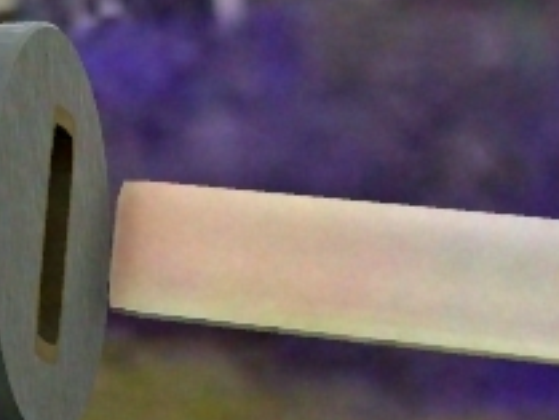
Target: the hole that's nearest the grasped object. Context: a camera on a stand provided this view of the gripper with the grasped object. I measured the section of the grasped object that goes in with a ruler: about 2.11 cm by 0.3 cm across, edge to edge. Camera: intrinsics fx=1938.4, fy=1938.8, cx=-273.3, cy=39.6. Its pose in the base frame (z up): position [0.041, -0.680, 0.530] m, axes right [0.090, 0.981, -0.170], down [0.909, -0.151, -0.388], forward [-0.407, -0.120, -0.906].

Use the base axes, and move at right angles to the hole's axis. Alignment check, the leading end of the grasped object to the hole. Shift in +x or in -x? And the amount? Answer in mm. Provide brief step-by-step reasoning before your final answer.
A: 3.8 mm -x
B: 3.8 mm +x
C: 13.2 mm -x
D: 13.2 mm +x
Move down in the image ≈ -1.3 mm, along [0.94, -0.14, -0.29]
Move away from the camera ≈ -20.9 mm, along [-0.24, 0.31, -0.92]
x: -1.3 × 0.94 + -20.9 × -0.24 = 3.8 mm
So: B

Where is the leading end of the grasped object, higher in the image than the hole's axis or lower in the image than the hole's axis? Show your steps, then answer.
Leading end at (110, 243), hole at (56, 233)
Gap along the axis ≈ 1.0 mm
Pushed straight in, it lands at (102, 243)
Its miss has a component of 10.4 px down in the image
Scale that way ≈ 8.12 px/mm
Offset = 10.4 / 8.12 = 1.3 mm
So: Lower

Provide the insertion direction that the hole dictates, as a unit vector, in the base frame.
[-0.22, -0.94, -0.26]

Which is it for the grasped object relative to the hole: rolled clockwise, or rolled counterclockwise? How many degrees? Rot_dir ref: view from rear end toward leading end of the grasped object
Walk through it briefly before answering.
Across its leading end, its midline runs from (99, 309) to (120, 182)
Matched to the hole, that would run from (101, 321) to (119, 169)
So it's rolled about 20° clockwise
So: Clockwise, 20 degrees

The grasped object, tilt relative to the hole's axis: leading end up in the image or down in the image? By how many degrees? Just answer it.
Up, 6 degrees

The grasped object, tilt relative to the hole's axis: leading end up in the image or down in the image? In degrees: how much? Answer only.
Up, 6 degrees

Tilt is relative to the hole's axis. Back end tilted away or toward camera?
away

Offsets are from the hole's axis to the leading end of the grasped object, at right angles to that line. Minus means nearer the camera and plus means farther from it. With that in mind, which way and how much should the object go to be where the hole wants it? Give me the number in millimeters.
-20.9 mm

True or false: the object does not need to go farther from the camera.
True

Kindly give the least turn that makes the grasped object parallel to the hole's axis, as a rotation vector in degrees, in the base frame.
[10, -3, 3]

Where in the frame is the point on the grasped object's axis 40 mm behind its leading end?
(441, 278)

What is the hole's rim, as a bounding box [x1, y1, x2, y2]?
[37, 124, 73, 344]

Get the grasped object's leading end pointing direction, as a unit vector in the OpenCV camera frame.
[-0.95, -0.07, 0.30]

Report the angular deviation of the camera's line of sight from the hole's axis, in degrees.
74 degrees
